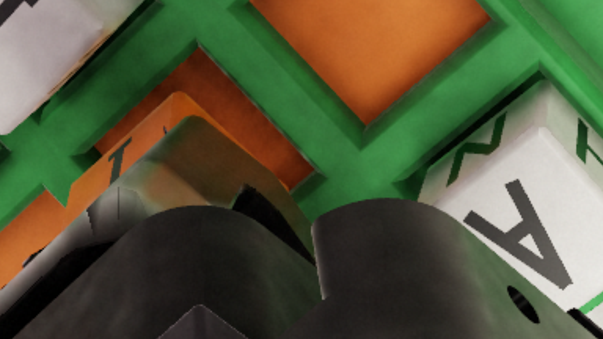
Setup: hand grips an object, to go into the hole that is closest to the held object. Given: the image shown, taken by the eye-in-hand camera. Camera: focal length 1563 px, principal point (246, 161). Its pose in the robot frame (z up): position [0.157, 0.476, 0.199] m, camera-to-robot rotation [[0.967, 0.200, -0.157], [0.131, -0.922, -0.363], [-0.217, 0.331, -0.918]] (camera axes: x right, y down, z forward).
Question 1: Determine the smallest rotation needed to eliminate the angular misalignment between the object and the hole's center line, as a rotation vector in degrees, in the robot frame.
[-6, -13, 0]
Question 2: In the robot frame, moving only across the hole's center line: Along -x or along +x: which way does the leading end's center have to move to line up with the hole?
+x
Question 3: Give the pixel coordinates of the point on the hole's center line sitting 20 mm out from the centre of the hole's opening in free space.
(152, 225)
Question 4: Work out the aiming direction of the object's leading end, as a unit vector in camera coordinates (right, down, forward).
[0.01, -0.46, 0.89]
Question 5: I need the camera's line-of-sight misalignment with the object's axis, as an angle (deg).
28
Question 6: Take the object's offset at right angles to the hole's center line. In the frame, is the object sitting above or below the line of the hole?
Below
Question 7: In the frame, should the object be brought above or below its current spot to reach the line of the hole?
Above
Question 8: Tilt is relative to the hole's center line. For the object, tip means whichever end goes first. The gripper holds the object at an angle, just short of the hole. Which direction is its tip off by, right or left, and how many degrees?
Left, 12 degrees
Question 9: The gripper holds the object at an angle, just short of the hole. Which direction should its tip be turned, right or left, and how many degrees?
Right, 12 degrees
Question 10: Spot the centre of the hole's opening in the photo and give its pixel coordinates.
(195, 167)
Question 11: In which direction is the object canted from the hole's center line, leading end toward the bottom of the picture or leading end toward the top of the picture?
up
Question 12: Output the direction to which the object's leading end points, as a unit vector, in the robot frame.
[-0.22, 0.10, -0.97]
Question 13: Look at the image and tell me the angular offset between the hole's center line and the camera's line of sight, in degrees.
25
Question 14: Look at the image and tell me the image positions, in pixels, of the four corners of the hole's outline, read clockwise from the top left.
(71, 156), (195, 40), (324, 177), (196, 286)
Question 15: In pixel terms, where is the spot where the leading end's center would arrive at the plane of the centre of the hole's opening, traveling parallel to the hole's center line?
(188, 175)
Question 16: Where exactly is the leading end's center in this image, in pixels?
(180, 187)
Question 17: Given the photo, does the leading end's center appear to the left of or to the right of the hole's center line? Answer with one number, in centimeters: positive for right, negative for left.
-0.09
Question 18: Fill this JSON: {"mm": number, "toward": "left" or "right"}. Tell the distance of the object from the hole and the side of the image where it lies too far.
{"mm": 0.9, "toward": "left"}
